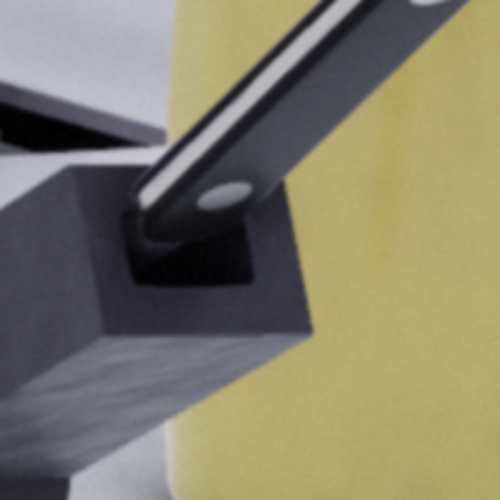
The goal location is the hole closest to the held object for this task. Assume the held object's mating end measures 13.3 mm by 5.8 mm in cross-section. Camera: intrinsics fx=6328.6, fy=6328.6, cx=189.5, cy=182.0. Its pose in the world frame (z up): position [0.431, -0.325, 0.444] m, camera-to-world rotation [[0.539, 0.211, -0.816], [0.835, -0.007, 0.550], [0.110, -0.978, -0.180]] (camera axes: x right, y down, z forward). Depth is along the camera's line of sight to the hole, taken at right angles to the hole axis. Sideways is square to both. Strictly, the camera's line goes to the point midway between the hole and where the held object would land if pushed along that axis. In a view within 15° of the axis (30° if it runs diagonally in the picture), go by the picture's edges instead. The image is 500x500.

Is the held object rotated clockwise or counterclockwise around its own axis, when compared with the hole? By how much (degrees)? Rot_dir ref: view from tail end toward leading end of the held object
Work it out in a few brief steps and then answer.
Across its leading end, its midline runs from (156, 203) to (170, 247)
Matched to the hole, that would run from (157, 203) to (169, 247)
So it's rolled about 2° counterclockwise
Final answer: 2 degrees counterclockwise
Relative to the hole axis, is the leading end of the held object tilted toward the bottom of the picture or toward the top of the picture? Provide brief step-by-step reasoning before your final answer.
Leading end at (163, 225)
30 mm back along its center line: (296, 96)
If it were straight, that would be at (304, 136)
The difference has a component of 38.2 px toward the top of the picture
At about 9.15 px/mm, that's 38.2 / 9.15 = 4.2 mm
Its tail end leans asin(4.2 / 30) = 8° that way, so its leading end points toward the bottom of the picture
Final answer: down
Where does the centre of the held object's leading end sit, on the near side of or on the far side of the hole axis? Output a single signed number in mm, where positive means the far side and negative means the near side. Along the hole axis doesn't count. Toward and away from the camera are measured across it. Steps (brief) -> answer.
Leading end at (163, 225), hole at (187, 247)
Gap along the axis ≈ 0.5 mm
Pushed straight in, it lands at (161, 226)
Its miss has a component of 11.3 px to the near side
Scale that way ≈ 7.02 px/mm
Offset = 11.3 / 7.02 = 1.6 mm
Final answer: -1.6
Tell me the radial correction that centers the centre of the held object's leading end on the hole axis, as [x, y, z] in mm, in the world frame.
[1.3, 3.0, -2.1]
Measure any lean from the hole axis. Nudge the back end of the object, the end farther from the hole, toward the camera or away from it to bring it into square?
Toward the camera
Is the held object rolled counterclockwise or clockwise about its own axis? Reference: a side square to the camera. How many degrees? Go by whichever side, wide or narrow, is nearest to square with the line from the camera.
33 degrees clockwise
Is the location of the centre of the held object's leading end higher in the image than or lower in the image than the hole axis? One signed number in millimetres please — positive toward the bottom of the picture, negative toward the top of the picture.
-3.6
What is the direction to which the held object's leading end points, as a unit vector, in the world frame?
[-0.76, -0.01, -0.65]
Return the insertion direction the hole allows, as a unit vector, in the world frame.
[-0.85, 0.00, -0.52]
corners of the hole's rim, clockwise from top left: (117, 208), (242, 208), (257, 286), (132, 287)
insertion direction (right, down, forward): [-0.52, 0.33, 0.79]
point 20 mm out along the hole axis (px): (281, 189)
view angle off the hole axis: 38 degrees
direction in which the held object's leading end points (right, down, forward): [-0.49, 0.47, 0.73]
